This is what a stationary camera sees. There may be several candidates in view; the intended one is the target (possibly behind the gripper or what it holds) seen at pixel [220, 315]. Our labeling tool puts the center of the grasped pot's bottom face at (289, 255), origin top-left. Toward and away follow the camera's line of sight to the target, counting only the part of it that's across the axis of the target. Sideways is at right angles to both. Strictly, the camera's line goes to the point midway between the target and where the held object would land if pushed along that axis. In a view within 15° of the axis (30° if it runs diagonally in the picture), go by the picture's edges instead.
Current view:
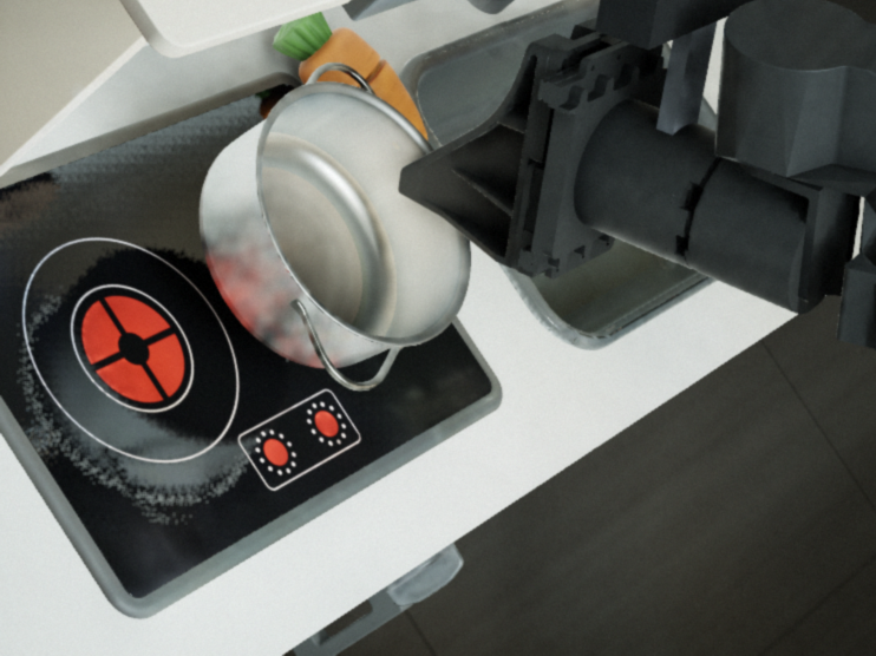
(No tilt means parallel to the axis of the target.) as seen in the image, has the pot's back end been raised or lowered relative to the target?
it's been lowered.
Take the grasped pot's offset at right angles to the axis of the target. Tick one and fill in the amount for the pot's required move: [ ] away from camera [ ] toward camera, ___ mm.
Toward camera, 18.1 mm
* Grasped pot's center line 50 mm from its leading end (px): (364, 214)
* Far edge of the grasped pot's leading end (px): (347, 208)
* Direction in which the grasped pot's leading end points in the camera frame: [-0.68, 0.34, 0.65]
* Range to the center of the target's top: 111.5 cm
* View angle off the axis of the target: 46°
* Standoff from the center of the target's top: 38.3 mm
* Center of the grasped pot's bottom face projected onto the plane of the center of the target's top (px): (240, 296)
